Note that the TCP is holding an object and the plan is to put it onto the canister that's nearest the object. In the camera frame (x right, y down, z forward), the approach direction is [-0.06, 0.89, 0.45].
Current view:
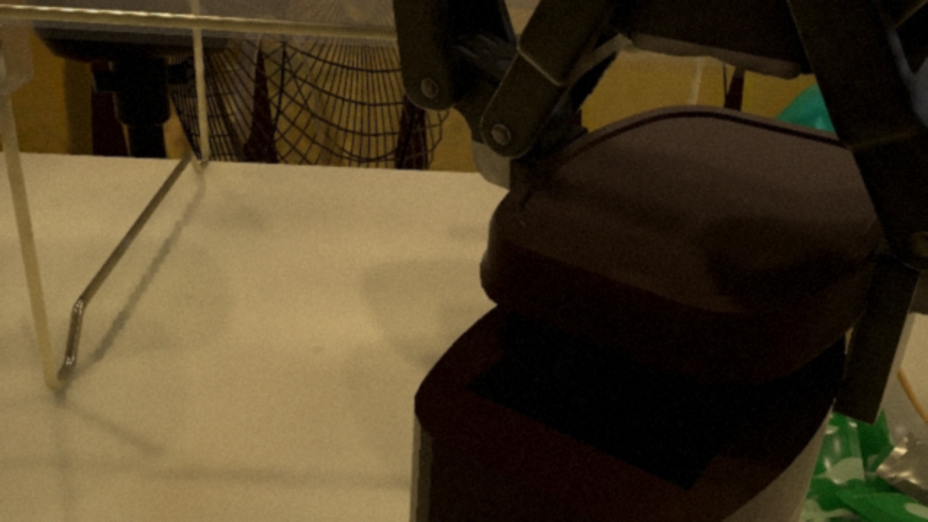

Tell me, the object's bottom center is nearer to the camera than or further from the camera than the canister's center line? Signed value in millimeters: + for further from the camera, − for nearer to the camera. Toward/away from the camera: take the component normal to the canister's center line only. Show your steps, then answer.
Bottom at (702, 239), canister at (649, 355)
Gap along the axis ≈ 13.1 mm
Pushed straight on, it lands at (691, 294)
Its miss has a component of 67.6 px further from the camera
Scale that way ≈ 2.39 px/mm
Offset = 67.6 / 2.39 = 28.3 mm
So: +28.3
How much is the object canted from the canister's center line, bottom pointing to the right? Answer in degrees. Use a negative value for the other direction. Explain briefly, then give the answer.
Bottom at (702, 239)
10 mm back along its center line: (710, 195)
If it were straight, that would be at (711, 195)
The difference has a component of 1.1 px to the left
At about 5.09 px/mm, that's 1.1 / 5.09 = 0.2 mm
Its back end leans asin(0.2 / 10) = 1° that way, so its bottom points to the right
So: +1
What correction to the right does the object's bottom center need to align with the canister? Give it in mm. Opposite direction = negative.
-5.9
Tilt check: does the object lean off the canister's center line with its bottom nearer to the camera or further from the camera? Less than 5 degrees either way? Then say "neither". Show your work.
If it were straight, the object would be seen about 67° from end-on
It's seen about 64° from end-on
Its back end leans 67 - 64 = 3° nearer to the camera, so its bottom points further from the camera
So: neither
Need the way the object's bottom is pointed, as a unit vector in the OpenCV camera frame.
[-0.03, 0.87, 0.49]
